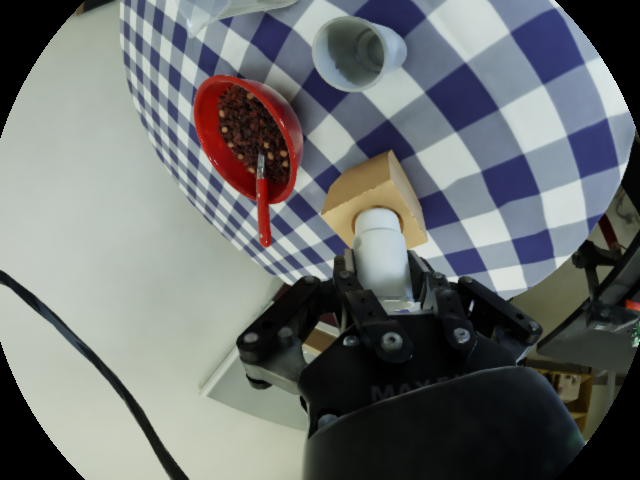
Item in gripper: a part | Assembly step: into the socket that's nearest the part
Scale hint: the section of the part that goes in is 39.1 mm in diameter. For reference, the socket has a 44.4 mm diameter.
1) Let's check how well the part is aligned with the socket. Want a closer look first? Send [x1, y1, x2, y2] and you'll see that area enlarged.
[280, 140, 490, 350]
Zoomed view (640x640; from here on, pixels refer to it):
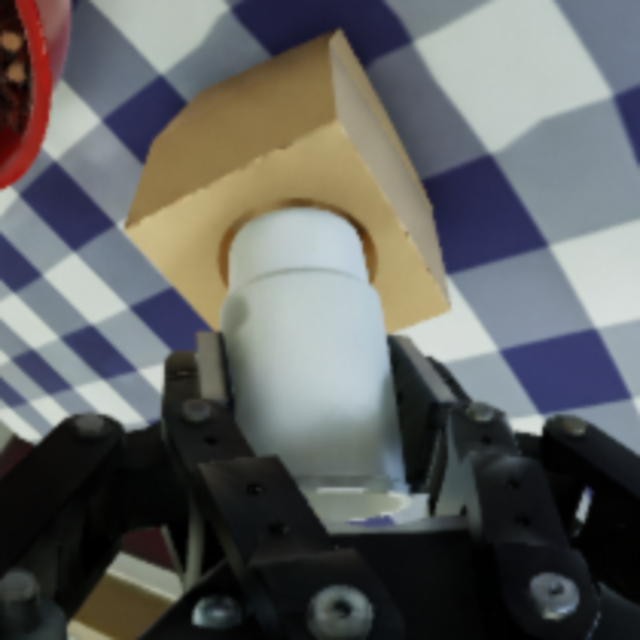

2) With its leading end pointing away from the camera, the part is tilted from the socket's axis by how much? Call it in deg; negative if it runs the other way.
-20

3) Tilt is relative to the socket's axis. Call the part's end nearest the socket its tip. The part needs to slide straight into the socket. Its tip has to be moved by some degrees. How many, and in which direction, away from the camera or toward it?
20 degrees, away from the camera.

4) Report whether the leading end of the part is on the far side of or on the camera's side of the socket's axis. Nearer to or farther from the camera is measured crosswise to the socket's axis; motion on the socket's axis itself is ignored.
camera's side

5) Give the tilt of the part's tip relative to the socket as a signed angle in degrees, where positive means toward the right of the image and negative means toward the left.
-6°

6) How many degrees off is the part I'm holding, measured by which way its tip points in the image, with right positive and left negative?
-6°

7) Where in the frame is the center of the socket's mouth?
[297, 264]

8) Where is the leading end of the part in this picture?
[294, 235]

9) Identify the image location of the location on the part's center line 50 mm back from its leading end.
[306, 426]

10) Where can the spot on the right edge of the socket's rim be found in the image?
[377, 268]

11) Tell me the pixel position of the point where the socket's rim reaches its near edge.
[299, 198]

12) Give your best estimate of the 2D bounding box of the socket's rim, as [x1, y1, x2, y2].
[218, 198, 377, 322]

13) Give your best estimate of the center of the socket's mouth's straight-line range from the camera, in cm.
19.5 cm

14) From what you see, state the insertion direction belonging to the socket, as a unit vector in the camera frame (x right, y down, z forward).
[0.20, -0.69, 0.70]

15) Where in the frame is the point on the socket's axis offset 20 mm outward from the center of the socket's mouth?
[295, 315]

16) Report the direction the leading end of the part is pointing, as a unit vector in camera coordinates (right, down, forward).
[0.05, -0.90, 0.44]

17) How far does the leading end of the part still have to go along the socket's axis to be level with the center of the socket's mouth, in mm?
6.5 mm

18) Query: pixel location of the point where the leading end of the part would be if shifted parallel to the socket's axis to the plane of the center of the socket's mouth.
[294, 220]

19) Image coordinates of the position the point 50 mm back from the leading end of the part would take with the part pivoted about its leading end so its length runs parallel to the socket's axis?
[287, 387]

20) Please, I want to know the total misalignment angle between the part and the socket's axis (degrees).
21°
